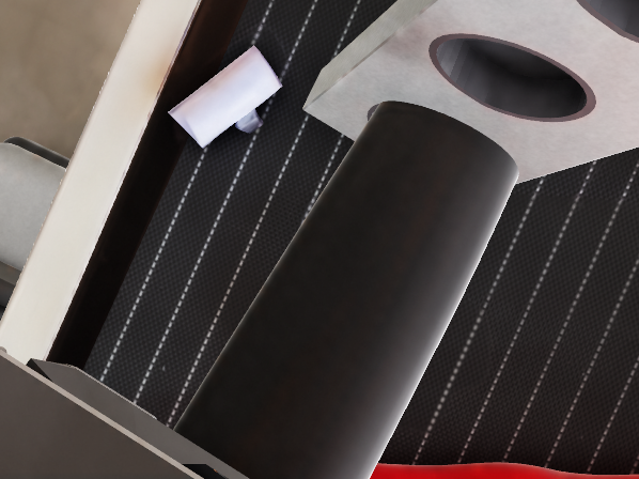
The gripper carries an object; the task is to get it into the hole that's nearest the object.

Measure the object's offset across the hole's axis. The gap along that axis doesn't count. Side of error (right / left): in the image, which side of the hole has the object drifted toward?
Left
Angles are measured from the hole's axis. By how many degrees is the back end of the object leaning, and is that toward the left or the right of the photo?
7.1°, toward the left.
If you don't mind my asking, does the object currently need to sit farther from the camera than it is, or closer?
closer
